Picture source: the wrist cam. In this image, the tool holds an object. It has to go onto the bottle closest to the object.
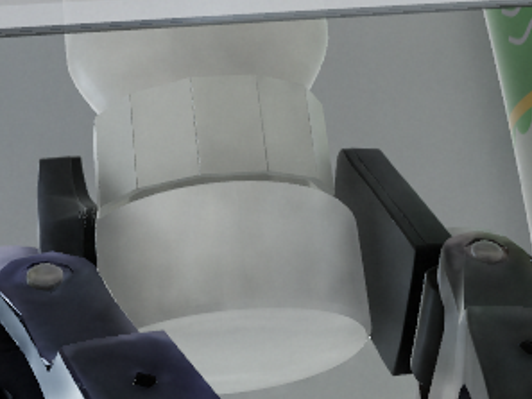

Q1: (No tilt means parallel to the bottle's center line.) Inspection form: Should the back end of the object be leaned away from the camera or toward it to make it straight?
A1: The back end should be leaned 10° away from the camera.
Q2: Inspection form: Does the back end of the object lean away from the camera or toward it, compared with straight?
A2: The back end leans 10° toward the camera.
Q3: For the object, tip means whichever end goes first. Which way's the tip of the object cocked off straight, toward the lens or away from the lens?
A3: Away
